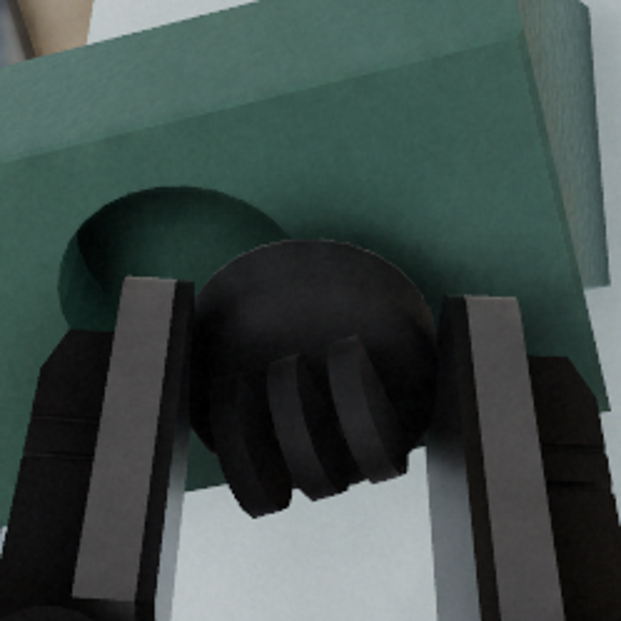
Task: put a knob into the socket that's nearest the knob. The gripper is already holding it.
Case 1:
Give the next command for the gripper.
Move the knob 13.9 mm to the left and 1.5 mm toward the viewer. Then guide it straight in.

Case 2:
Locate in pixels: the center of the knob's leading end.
(309, 340)

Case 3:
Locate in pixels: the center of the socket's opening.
(184, 295)

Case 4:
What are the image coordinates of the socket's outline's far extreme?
(177, 395)

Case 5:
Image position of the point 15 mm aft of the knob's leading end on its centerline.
(309, 434)

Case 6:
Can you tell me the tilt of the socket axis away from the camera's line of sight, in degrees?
36 deg

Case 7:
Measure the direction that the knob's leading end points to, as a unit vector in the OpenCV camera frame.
[0.05, -0.50, 0.87]

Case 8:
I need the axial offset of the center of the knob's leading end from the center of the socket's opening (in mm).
4.1 mm

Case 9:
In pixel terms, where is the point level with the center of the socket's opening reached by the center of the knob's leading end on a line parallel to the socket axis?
(310, 318)
